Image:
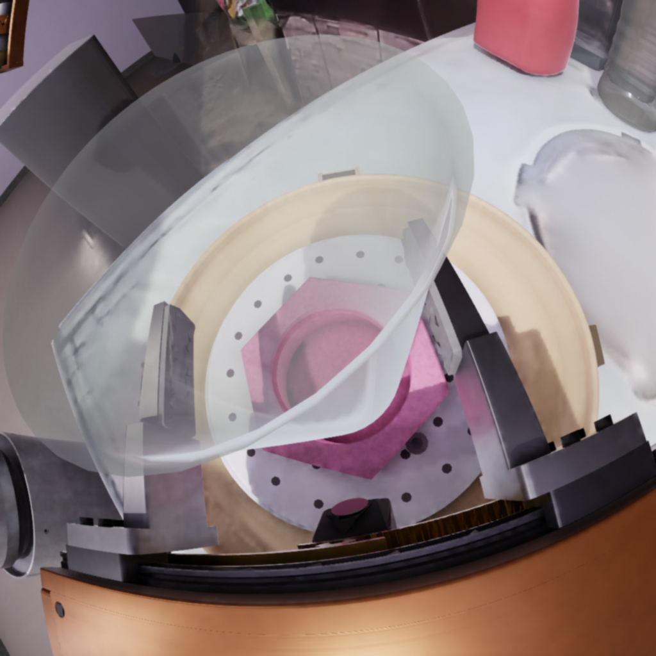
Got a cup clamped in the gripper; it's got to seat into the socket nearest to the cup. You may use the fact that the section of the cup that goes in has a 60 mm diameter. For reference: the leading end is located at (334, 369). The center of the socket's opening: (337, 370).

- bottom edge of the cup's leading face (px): (334, 434)
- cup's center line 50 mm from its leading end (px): (297, 326)
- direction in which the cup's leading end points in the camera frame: [0.23, 0.36, 0.90]
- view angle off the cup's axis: 19°
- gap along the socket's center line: 4.9 mm
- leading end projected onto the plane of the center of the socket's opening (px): (336, 372)
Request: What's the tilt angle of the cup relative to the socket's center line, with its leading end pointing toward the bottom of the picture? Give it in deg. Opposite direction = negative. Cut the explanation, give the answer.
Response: 3
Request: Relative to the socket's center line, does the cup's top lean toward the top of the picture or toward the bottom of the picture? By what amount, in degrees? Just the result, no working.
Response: up, 3°
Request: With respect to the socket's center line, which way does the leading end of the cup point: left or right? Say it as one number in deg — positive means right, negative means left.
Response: 2
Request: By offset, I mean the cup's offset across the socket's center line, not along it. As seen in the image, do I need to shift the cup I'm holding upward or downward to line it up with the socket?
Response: upward
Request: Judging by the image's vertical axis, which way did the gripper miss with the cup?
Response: Down
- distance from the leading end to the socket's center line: 0.9 mm
